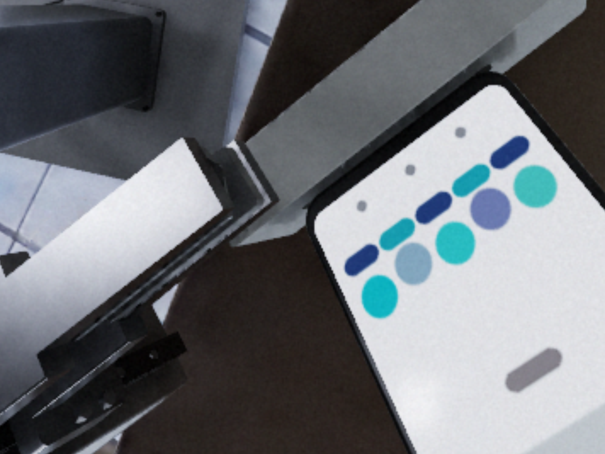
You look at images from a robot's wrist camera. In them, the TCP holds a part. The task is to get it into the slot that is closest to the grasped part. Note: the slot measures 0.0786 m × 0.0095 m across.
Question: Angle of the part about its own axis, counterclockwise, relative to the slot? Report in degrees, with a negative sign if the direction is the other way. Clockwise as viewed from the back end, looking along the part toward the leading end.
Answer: 0
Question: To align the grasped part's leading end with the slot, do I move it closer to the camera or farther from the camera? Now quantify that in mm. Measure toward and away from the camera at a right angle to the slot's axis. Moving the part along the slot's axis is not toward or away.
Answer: Can't tell exactly from this view: somewhere between 4.0 mm farther and 15.0 mm farther. A closer look or another angle would help.
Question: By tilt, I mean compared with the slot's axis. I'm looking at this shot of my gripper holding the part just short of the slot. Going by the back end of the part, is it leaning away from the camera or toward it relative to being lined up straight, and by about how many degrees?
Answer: Toward the camera, 13°
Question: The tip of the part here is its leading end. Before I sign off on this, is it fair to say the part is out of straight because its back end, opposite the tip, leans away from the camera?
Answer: No
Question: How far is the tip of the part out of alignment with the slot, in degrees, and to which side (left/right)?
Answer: 3 degrees, right
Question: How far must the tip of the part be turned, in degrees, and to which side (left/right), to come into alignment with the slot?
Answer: 3 degrees, left
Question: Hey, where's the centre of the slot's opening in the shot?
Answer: [395, 139]
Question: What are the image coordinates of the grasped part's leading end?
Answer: [396, 139]
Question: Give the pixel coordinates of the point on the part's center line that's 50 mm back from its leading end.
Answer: [489, 289]
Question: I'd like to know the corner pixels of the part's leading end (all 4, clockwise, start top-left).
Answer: [305, 201], [481, 66], [489, 75], [318, 205]
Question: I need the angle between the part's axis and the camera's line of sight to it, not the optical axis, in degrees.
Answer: 65 degrees
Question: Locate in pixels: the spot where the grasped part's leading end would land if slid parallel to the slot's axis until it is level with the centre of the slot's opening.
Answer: [391, 133]
